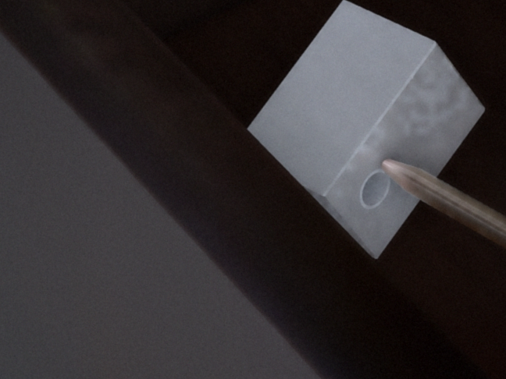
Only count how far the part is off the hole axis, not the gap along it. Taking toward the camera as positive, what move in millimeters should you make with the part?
-2 mm
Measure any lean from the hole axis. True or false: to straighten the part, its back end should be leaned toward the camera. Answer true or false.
false
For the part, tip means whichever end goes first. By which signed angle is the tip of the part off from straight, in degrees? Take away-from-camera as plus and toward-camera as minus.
+8°
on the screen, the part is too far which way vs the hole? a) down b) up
b
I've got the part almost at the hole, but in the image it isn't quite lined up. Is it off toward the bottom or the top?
top
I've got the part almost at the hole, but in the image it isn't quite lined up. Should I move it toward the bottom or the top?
bottom
